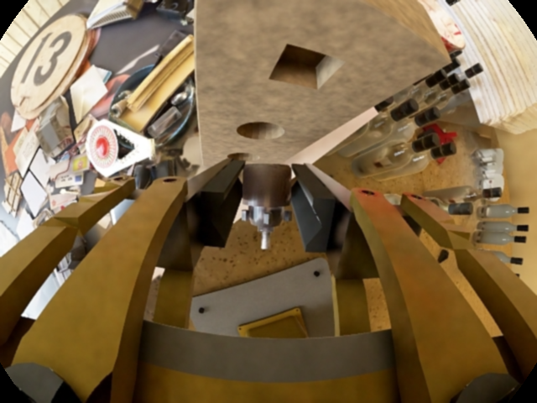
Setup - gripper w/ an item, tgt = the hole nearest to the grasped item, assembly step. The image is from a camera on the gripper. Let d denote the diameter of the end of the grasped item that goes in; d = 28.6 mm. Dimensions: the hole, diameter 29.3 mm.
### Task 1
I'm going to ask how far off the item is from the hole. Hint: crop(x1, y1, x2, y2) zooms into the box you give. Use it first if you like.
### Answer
crop(170, 90, 360, 280)
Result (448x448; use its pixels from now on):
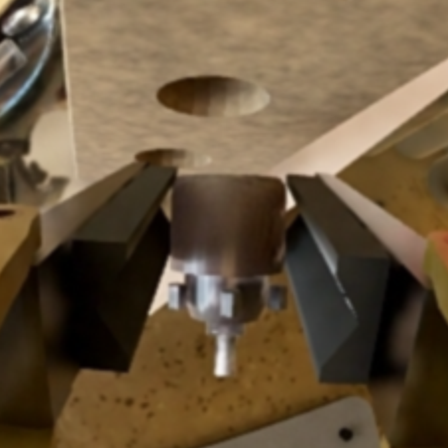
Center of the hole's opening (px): (212, 98)
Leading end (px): (229, 177)
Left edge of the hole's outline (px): (156, 97)
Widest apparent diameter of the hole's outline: 113 px
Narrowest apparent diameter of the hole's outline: 41 px
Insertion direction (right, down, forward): [0.03, -1.00, 0.06]
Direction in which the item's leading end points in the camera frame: [0.02, -0.99, -0.10]
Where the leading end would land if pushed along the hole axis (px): (231, 98)
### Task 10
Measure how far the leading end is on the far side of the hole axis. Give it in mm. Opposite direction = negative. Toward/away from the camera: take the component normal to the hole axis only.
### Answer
0
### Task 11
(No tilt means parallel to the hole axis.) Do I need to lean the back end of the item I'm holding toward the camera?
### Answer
Yes.
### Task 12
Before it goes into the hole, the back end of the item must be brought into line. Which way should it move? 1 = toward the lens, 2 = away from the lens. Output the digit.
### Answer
1
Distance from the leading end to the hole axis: 5 mm
